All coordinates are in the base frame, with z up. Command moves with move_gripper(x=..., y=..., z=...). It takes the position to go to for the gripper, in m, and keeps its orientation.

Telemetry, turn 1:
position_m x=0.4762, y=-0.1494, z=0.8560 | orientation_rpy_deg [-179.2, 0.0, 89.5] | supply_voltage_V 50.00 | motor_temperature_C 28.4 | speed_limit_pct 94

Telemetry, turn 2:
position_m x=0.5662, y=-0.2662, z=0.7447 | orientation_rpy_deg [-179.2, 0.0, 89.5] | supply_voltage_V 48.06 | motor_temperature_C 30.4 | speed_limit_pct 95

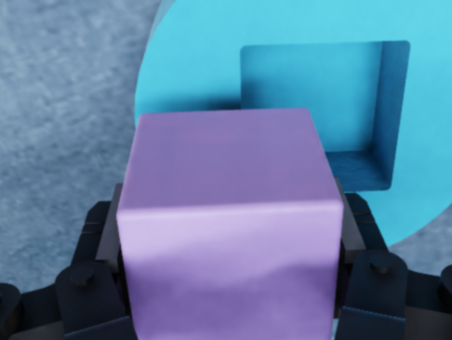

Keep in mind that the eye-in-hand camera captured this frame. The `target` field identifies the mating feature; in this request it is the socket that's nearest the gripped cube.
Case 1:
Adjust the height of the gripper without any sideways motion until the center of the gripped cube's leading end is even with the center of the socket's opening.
move_gripper(x=0.5662, y=-0.2662, z=0.7228)
